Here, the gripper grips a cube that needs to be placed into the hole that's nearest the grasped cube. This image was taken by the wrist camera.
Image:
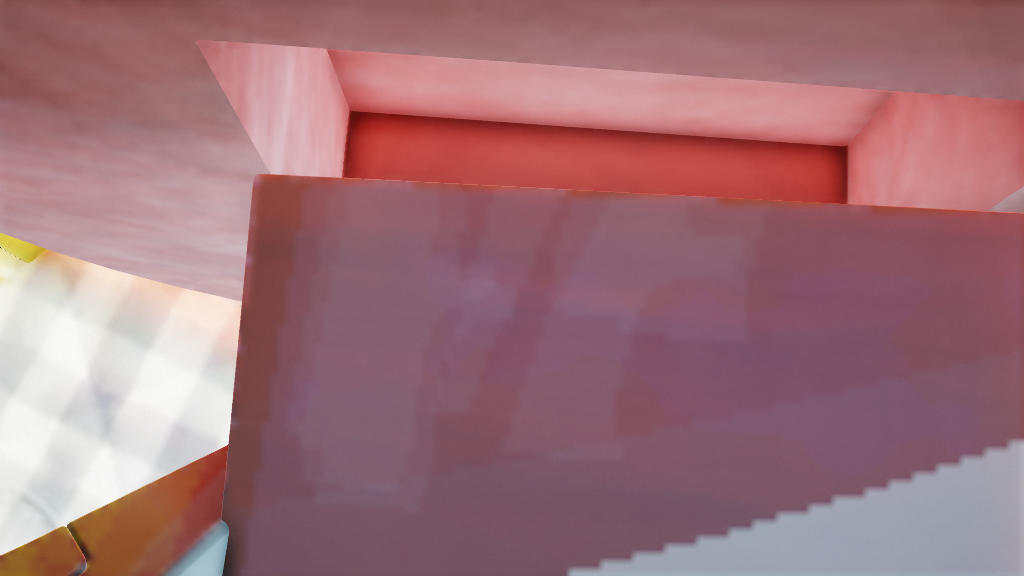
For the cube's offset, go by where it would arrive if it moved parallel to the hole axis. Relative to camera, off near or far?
Far

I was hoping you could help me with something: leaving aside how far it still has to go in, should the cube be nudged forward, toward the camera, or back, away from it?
forward

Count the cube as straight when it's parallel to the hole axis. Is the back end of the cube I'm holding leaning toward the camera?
No.

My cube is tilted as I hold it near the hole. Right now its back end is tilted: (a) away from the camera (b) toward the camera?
a
